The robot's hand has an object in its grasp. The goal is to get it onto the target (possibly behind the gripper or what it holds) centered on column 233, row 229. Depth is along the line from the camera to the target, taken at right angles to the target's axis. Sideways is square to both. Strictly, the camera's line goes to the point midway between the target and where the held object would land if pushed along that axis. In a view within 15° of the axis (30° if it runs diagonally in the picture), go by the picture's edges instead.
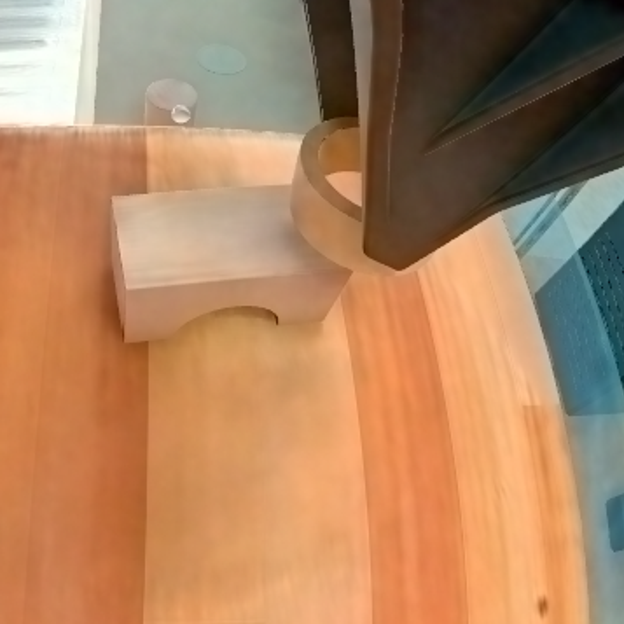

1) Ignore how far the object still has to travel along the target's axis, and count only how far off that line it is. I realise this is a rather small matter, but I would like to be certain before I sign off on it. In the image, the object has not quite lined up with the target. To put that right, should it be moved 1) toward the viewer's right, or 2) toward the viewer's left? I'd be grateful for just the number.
2
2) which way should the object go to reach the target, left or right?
left
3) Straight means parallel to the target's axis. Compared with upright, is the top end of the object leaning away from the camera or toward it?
away
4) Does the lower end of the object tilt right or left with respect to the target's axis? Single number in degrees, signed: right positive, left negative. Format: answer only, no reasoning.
5.4
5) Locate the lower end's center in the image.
(365, 213)
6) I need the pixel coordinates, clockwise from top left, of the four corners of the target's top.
(109, 195), (322, 181), (357, 268), (124, 290)
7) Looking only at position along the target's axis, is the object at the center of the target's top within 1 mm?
No
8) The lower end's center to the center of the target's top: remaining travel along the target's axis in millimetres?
12 mm
